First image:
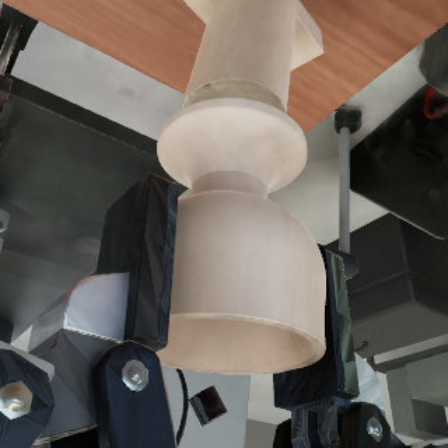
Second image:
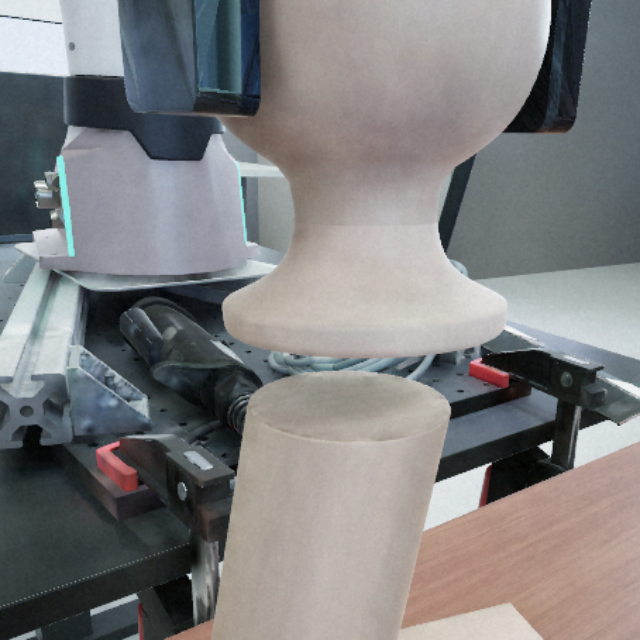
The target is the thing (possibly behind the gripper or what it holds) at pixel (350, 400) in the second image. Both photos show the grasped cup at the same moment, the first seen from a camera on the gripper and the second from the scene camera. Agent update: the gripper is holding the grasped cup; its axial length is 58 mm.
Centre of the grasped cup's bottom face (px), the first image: (232, 145)
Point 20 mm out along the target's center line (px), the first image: (232, 173)
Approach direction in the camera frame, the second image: [-0.06, 0.93, 0.36]
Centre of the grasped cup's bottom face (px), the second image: (366, 326)
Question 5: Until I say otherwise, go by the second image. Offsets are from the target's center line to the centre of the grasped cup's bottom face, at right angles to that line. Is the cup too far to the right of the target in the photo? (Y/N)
Y
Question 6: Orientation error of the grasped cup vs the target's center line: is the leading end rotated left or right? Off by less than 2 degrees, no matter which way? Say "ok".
Right
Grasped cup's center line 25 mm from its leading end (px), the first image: (227, 224)
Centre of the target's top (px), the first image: (232, 119)
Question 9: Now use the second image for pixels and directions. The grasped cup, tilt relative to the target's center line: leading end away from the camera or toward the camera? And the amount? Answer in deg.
Toward, 3 degrees
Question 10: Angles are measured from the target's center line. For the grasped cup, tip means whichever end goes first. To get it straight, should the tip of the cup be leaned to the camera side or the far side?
Lean it 3° to the far side.
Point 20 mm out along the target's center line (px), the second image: (353, 272)
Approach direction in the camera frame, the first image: [0.03, -0.83, 0.55]
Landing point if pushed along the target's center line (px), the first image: (232, 114)
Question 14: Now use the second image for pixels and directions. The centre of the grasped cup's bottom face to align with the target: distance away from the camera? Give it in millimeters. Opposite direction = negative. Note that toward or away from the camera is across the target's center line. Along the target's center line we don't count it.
0.5
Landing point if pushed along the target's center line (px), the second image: (363, 402)
